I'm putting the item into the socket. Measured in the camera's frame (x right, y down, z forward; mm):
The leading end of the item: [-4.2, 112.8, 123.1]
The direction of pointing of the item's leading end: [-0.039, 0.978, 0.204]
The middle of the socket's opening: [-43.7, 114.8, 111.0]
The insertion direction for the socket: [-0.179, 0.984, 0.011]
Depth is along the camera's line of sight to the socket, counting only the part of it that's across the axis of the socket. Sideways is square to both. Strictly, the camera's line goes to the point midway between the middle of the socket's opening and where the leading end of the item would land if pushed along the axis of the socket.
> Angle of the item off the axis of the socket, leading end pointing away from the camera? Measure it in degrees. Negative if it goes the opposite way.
11
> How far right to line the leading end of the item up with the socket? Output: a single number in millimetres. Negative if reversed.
-39
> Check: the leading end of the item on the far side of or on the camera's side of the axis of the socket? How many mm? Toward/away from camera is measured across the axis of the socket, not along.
Far side, 11 mm
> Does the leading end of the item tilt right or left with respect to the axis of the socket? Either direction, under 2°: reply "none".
Right
